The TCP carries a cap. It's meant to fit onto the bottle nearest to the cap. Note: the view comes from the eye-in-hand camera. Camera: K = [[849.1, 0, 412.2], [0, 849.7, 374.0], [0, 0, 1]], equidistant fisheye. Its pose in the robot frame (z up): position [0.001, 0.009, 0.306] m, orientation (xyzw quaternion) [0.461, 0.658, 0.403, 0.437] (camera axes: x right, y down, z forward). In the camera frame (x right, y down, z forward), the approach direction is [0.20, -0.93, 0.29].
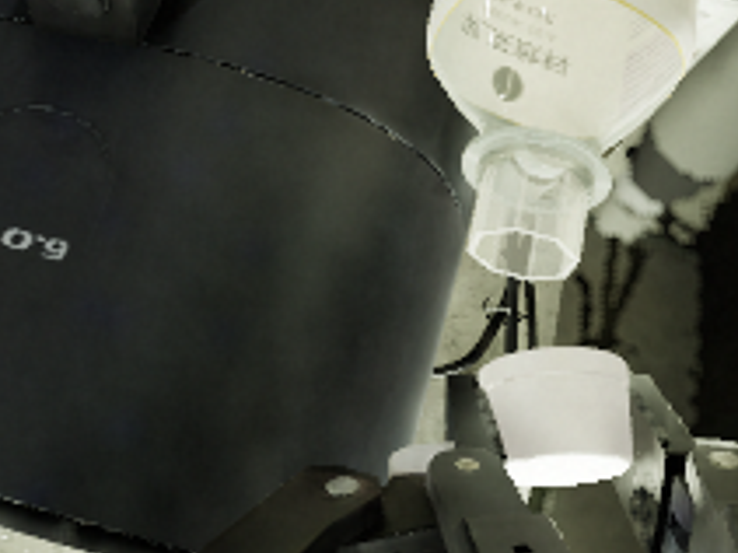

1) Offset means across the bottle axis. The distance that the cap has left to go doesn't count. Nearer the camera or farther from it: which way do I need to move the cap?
Farther from it.
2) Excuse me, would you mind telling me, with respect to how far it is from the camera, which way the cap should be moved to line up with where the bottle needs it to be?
Farther from the camera
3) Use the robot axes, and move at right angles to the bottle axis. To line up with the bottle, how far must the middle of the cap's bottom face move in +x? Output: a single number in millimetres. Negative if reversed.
5.5
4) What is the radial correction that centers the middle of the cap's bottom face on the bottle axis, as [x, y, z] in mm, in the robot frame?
[5.5, -8.7, 0.0]
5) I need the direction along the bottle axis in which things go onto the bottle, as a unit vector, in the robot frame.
[0.00, 0.00, -1.00]
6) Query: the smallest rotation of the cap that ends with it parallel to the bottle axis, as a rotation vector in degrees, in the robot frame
[12, 3, 0]
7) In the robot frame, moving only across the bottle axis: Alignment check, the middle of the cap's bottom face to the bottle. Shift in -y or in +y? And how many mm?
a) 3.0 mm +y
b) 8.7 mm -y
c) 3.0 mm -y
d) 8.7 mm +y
b
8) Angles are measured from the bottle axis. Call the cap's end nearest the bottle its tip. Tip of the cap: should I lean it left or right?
Right.
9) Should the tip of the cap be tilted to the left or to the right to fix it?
The tip should be tilted to the right.
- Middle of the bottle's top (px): [522, 255]
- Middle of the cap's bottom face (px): [552, 372]
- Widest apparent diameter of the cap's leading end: 149 px
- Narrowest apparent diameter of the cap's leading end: 47 px
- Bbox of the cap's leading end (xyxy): [477, 346, 626, 394]
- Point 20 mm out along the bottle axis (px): [506, 344]
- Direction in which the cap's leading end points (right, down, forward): [-0.01, -0.95, 0.31]
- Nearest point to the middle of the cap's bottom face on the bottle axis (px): [502, 368]
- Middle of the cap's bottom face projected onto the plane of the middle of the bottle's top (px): [570, 257]
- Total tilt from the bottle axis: 12 degrees
